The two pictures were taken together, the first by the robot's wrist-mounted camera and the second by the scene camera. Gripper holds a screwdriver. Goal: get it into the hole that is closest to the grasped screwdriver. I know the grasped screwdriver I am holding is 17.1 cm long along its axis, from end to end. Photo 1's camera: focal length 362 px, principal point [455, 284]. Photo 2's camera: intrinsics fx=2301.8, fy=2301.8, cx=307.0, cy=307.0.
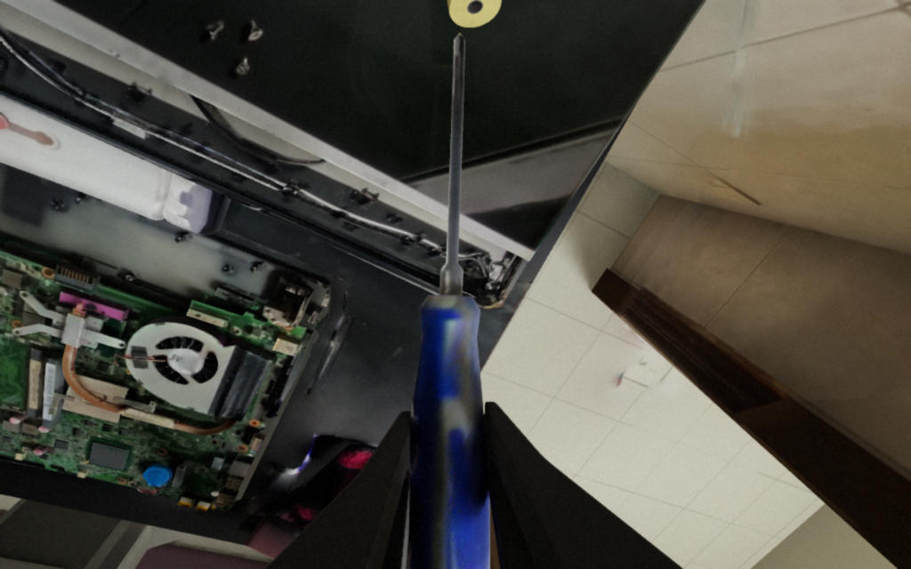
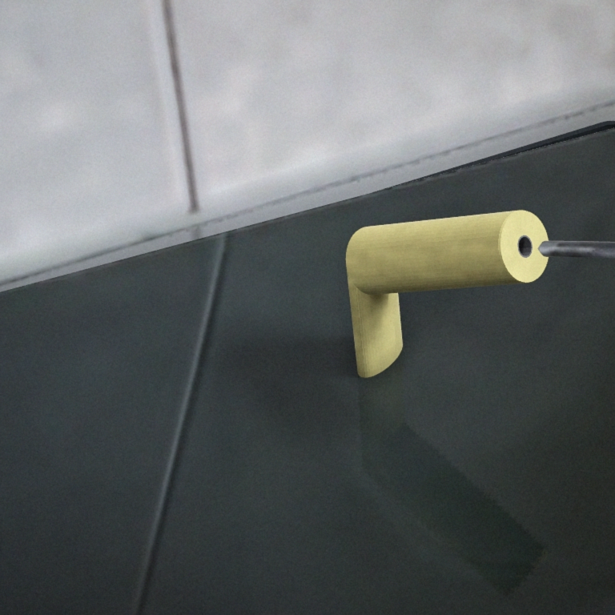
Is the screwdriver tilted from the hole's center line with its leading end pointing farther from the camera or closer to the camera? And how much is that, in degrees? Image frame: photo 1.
Farther, 3°
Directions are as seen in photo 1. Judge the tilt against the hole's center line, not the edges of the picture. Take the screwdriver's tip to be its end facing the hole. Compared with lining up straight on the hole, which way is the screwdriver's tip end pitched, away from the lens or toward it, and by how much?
Away from the lens, 3°
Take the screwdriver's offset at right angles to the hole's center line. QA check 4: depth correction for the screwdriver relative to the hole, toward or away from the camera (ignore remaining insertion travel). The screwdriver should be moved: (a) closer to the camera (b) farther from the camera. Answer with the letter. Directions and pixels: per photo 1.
b
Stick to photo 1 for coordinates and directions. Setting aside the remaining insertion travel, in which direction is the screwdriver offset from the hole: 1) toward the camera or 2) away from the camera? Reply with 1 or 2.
1
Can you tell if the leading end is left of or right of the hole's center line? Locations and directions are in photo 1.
Left
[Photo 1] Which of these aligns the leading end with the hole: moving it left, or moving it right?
Right
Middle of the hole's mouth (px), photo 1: [475, 7]
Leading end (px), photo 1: [459, 32]
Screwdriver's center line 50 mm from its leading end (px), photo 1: [456, 182]
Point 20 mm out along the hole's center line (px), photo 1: [483, 63]
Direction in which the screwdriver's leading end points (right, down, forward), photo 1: [0.02, -1.00, 0.09]
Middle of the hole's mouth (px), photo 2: [525, 246]
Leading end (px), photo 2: [537, 248]
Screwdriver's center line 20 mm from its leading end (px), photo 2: [593, 248]
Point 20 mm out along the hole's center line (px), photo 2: [587, 240]
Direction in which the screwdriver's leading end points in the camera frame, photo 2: [-0.56, -0.02, 0.83]
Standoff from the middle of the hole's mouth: 10.6 mm
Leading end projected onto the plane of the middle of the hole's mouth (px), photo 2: [504, 251]
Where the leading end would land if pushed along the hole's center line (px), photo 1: [455, 1]
